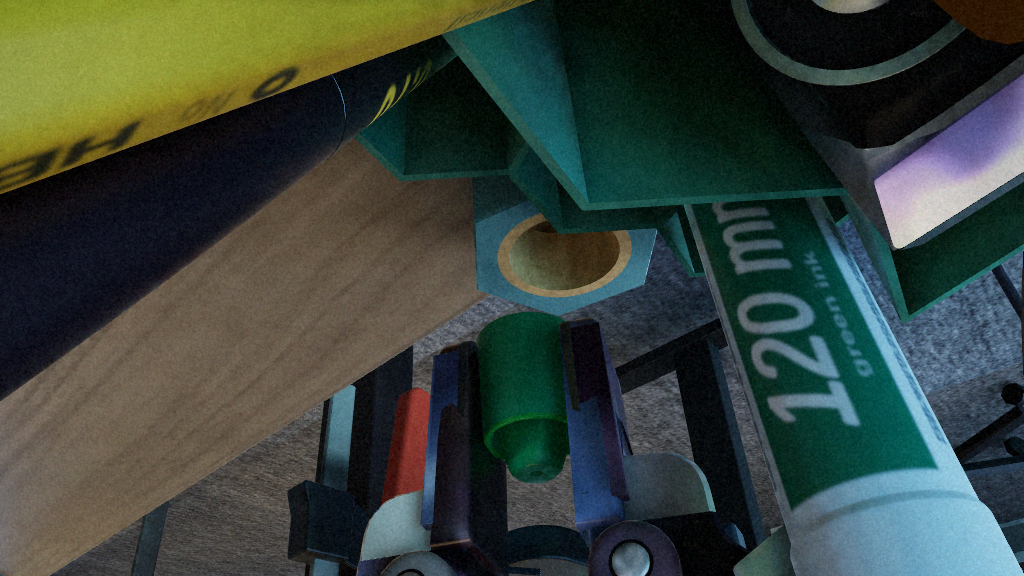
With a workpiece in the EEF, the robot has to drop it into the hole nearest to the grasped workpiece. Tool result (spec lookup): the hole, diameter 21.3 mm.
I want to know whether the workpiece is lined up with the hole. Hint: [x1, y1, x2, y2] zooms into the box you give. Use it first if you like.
[400, 130, 780, 510]
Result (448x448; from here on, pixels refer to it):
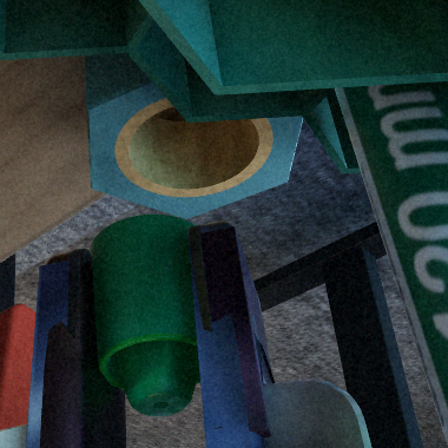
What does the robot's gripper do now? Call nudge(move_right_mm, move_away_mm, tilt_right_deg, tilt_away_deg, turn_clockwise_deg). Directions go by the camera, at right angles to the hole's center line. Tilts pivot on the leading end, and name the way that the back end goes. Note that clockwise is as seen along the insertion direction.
nudge(8.9, -7.9, 0, 1, 0)
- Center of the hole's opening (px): (193, 148)
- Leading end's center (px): (149, 249)
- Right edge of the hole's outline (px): (259, 141)
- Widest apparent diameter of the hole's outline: 131 px
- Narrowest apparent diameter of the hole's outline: 85 px
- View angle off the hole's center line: 49 deg
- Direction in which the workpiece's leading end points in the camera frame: [-0.05, -0.77, 0.64]
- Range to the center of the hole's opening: 13.6 cm
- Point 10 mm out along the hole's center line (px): (200, 196)
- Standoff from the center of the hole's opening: 13.6 mm
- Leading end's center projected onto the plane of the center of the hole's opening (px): (143, 184)
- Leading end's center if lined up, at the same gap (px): (202, 215)
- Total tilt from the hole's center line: 1 deg
